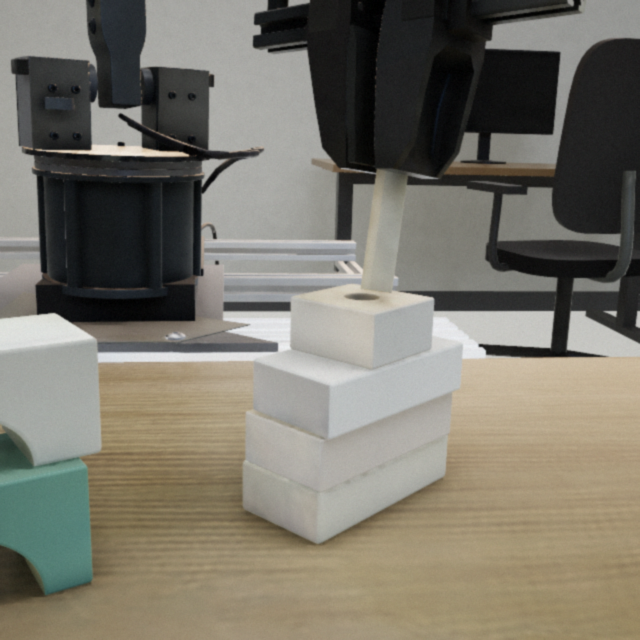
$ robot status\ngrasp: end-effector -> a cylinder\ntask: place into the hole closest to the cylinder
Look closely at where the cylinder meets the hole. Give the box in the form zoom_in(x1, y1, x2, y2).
zoom_in(310, 170, 470, 330)
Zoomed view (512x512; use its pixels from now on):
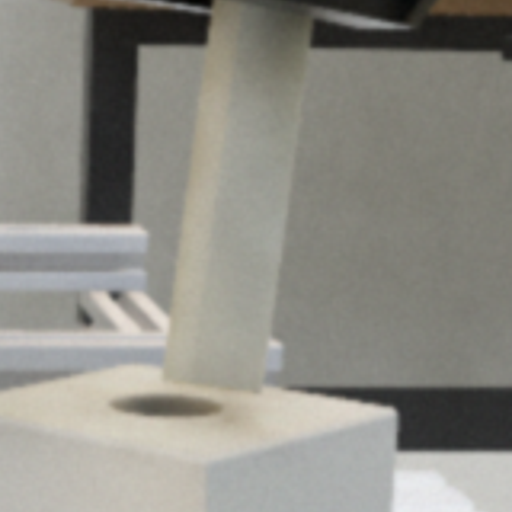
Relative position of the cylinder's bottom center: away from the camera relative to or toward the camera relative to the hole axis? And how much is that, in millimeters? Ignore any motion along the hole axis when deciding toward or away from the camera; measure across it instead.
3.2 mm toward
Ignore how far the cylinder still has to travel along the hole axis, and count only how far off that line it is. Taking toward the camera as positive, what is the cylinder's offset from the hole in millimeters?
3.2 mm
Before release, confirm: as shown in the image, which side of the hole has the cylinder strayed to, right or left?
Right
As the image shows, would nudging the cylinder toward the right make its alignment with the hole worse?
Yes
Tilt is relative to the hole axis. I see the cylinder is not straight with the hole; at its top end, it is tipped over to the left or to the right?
It is tipped to the right.
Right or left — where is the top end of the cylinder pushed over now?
It is pushed over to the right.
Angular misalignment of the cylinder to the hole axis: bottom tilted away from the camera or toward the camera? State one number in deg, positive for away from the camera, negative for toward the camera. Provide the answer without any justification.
-12
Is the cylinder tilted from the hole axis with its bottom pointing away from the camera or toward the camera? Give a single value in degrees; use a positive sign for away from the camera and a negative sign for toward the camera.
-12
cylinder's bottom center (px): [211, 387]
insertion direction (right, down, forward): [-0.02, 0.97, 0.23]
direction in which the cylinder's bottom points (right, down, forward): [-0.13, 0.99, 0.03]
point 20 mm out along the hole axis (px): [175, 177]
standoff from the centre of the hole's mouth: 2.4 mm
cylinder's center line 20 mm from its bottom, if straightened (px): [221, 155]
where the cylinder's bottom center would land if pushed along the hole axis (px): [210, 413]
